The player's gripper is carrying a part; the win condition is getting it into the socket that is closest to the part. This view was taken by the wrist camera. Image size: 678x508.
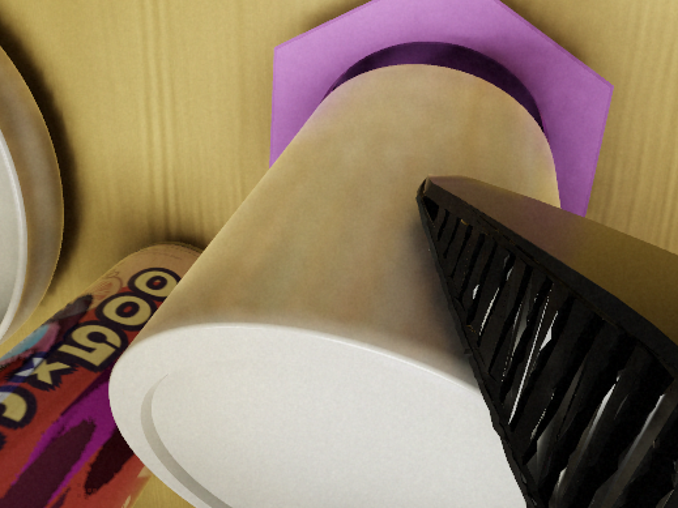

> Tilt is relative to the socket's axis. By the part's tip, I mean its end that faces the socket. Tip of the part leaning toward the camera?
Yes
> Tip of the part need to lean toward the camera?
No
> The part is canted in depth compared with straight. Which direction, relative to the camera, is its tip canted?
Toward the camera
